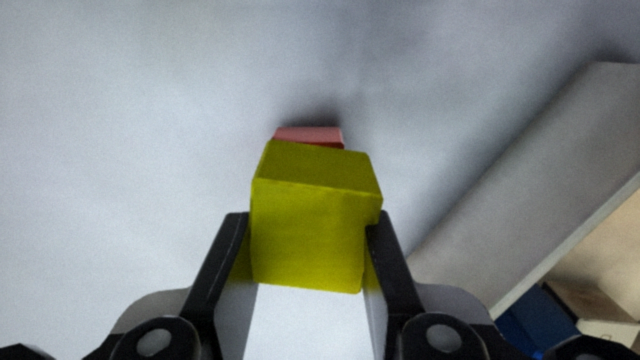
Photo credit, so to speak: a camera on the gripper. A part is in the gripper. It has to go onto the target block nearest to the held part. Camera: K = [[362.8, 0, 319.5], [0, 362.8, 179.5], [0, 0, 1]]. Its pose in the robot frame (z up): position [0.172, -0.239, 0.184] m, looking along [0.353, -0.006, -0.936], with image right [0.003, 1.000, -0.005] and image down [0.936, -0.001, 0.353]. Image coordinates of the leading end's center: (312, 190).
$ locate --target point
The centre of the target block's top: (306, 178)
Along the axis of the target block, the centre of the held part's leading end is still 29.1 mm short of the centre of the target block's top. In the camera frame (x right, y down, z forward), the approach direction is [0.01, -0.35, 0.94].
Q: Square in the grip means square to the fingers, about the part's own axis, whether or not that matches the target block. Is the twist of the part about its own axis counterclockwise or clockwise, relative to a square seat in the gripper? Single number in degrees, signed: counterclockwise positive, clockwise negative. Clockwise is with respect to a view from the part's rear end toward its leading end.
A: -10

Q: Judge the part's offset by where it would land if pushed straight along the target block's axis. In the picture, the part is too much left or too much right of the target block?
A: Too much right

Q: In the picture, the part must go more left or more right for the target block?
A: More left

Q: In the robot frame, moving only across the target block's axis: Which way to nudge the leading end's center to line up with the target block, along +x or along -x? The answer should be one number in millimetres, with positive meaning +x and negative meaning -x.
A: 7.2

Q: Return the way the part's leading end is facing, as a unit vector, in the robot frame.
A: [-0.08, 0.00, -1.00]

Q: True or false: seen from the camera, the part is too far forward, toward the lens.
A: True

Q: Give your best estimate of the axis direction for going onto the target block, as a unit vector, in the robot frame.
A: [0.00, 0.00, -1.00]

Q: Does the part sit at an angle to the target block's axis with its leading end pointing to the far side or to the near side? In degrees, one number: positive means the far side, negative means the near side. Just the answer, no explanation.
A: -5

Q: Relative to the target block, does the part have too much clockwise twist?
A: Yes.

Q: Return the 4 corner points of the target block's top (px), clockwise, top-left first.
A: (266, 142), (344, 142), (343, 212), (270, 212)

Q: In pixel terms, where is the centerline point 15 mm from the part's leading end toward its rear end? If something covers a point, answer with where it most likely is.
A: (311, 215)

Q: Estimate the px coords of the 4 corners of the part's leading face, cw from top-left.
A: (267, 137), (370, 152), (351, 236), (259, 224)

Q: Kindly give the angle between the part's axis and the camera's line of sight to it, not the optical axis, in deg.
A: 27

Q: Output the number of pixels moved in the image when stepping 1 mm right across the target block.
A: 2.6

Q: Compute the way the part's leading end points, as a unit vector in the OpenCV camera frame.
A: [0.00, -0.43, 0.90]

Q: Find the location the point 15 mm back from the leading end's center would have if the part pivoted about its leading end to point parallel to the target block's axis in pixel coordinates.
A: (310, 211)

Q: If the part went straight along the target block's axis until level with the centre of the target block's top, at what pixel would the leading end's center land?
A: (314, 161)
